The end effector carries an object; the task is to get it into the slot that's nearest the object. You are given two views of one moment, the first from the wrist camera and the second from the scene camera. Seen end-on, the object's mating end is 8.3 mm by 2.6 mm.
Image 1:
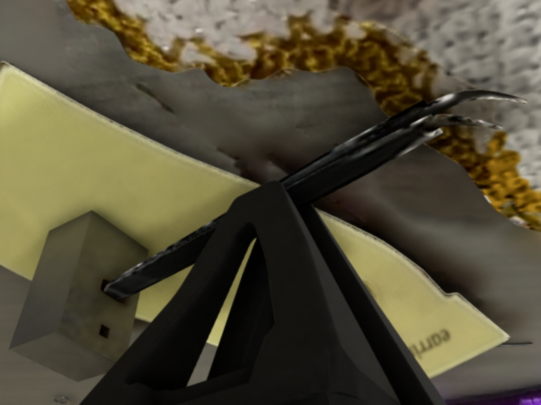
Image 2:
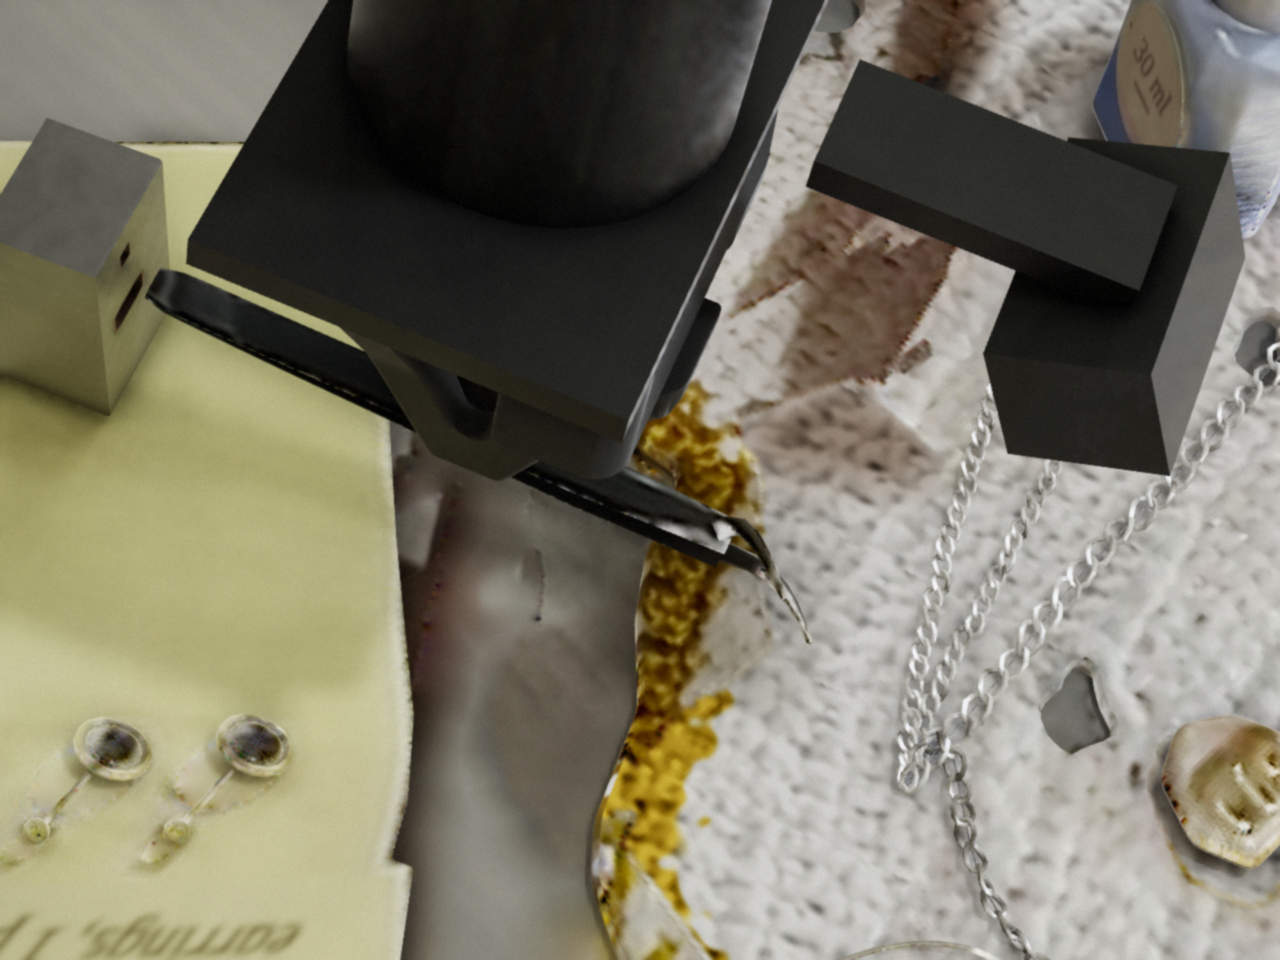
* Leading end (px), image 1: (111, 293)
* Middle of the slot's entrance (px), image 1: (114, 291)
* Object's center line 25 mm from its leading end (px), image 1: (173, 259)
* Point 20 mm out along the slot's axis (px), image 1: (161, 273)
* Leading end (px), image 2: (152, 282)
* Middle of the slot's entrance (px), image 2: (129, 301)
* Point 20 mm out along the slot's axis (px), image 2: (236, 341)
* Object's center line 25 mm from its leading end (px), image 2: (286, 344)
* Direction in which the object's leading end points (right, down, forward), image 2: [-0.91, -0.42, -0.01]
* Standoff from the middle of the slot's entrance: 0.003 m
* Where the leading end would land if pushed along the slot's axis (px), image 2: (136, 276)
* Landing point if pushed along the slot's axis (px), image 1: (104, 296)
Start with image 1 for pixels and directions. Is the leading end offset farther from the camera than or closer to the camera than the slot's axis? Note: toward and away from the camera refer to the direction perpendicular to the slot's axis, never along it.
Closer
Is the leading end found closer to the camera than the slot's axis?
Yes
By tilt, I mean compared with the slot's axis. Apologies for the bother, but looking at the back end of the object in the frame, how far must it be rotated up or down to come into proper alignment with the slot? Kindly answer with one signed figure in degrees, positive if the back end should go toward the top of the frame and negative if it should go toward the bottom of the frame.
-6°
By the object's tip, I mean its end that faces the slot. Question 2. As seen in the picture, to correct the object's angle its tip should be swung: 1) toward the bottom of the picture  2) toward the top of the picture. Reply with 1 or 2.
2
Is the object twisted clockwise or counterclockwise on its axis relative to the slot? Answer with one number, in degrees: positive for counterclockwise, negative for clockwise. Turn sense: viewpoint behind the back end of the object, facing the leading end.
+1
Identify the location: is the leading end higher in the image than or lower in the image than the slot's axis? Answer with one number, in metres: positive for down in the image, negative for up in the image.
0.000
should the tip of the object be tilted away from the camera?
yes
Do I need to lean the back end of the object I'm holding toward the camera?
Yes.
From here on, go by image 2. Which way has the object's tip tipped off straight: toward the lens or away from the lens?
Toward the lens, by 7°.
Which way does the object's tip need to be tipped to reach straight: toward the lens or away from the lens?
Away from the lens, by 7°.
